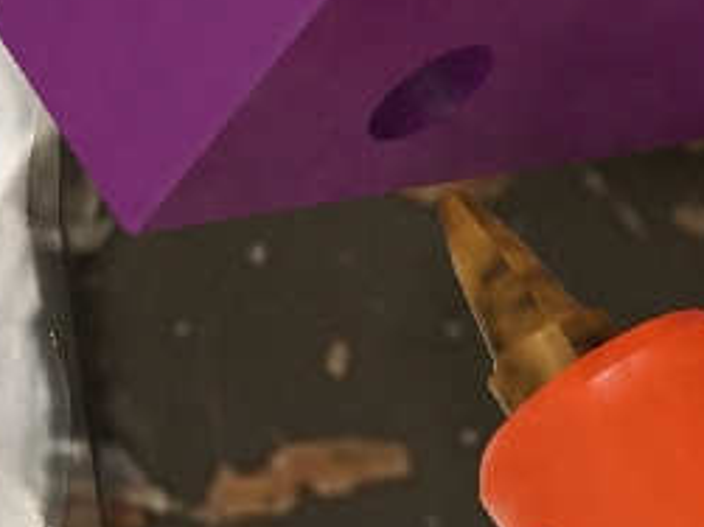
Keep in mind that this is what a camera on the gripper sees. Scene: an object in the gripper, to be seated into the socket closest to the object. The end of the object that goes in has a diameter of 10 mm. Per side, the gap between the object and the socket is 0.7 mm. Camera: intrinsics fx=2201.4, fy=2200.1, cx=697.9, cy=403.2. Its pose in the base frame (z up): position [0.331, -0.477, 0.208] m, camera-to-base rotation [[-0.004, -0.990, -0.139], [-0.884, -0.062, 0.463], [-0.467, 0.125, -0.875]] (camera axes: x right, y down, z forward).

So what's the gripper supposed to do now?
Tilt the object's rear end 4.4° further from the camera, pivoting on its leading end. Move the object 3.3 mm to the right and 2.5 mm further from the camera. Then push it straight in.

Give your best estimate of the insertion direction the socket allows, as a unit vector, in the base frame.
[0.77, 0.63, 0.00]

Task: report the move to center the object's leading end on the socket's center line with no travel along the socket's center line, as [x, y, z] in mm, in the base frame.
[1.1, -1.3, -3.7]

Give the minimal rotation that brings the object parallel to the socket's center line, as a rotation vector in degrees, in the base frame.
[3, -4, -1]

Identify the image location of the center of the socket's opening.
x=431, y=93

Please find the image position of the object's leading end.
x=451, y=199

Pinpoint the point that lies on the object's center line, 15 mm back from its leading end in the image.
x=555, y=362

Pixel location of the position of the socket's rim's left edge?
x=369, y=136

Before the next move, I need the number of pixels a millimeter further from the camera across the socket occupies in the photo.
4.8

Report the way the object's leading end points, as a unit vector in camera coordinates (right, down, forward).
[-0.53, -0.81, 0.26]

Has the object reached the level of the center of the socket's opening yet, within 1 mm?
No

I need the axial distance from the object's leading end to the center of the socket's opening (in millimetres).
8.7

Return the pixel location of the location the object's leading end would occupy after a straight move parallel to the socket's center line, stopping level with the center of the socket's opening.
x=388, y=108

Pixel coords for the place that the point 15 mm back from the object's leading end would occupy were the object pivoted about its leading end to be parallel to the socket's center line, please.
x=563, y=362
